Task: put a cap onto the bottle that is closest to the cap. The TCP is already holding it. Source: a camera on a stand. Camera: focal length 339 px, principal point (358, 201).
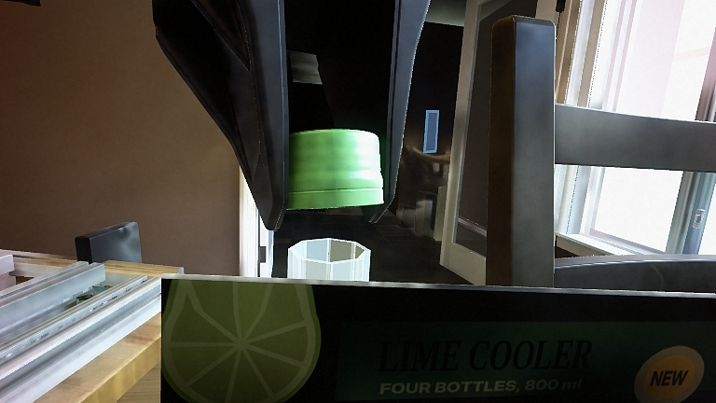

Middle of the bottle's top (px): (329, 249)
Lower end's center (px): (331, 206)
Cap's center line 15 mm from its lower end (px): (328, 145)
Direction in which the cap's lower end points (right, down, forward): [0.05, 1.00, 0.02]
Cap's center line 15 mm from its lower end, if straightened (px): (333, 144)
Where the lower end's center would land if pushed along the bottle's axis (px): (329, 249)
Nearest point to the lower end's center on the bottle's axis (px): (331, 206)
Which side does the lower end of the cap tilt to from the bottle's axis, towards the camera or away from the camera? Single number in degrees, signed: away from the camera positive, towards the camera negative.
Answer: -9.2
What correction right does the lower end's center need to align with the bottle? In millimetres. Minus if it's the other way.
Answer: 0.1
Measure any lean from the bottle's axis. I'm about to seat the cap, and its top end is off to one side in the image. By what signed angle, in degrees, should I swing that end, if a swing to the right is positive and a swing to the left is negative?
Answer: 5.4°
